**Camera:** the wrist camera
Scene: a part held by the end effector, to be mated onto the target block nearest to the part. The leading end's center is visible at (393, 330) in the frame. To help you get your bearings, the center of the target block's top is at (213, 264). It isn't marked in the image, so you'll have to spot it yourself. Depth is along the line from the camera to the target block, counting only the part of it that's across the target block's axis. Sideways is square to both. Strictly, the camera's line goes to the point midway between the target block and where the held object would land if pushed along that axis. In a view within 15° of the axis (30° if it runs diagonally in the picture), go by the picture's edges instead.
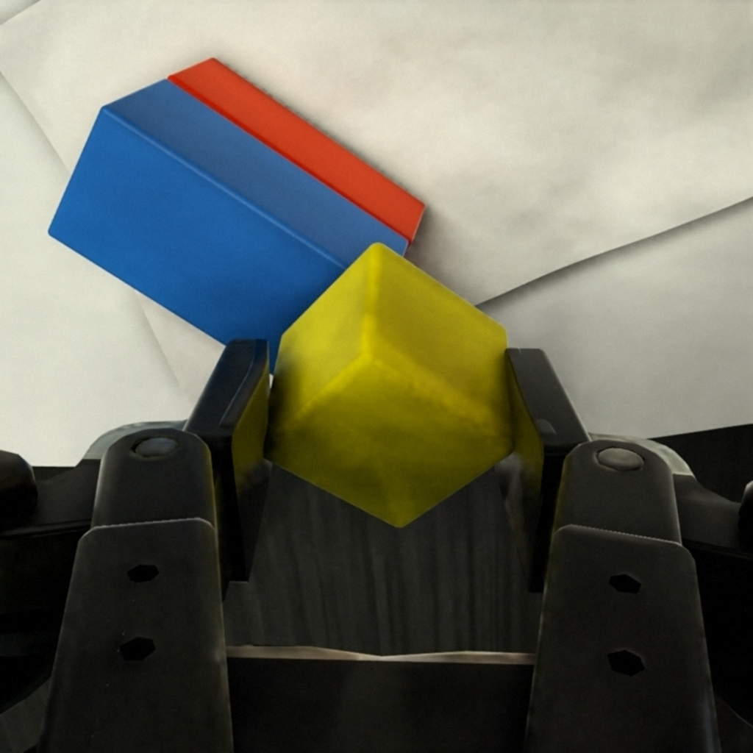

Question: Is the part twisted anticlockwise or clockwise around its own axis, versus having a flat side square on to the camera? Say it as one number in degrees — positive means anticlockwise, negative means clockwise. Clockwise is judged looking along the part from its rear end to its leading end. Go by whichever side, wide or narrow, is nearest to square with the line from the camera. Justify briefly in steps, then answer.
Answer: Across its leading end, its midline runs from (325, 287) to (455, 370)
Square to the camera, that would run from (309, 324) to (477, 336)
So it's rolled about 36° clockwise
So: -36
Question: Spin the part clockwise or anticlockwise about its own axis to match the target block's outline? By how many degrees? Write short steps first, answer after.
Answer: Across its leading end, its midline runs from (325, 287) to (455, 370)
Matched to the target block, that would run from (318, 294) to (462, 364)
So it's rolled about 8° clockwise
So: 8° anticlockwise
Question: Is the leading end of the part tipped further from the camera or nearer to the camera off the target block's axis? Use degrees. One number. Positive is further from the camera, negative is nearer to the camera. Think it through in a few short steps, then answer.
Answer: Leading end at (393, 330)
20 mm back along its center line: (386, 416)
If it were straight, that would be at (373, 386)
The difference has a component of 21.5 px further from the camera
At about 5.66 px/mm, that's 21.5 / 5.66 = 3.8 mm
Its rear end leans asin(3.8 / 20) = 11° that way, so its leading end points nearer to the camera
So: -11
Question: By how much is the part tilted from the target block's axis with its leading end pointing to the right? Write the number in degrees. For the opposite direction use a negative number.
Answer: -13
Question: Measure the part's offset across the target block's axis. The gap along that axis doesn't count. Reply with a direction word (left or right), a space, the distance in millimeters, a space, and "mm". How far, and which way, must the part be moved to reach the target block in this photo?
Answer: left 32.8 mm
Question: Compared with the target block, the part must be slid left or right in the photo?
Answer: Left
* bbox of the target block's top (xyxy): [43, 102, 390, 404]
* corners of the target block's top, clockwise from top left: (100, 102), (390, 294), (312, 404), (43, 235)
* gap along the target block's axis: 7.7 mm
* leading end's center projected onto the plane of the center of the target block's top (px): (399, 312)
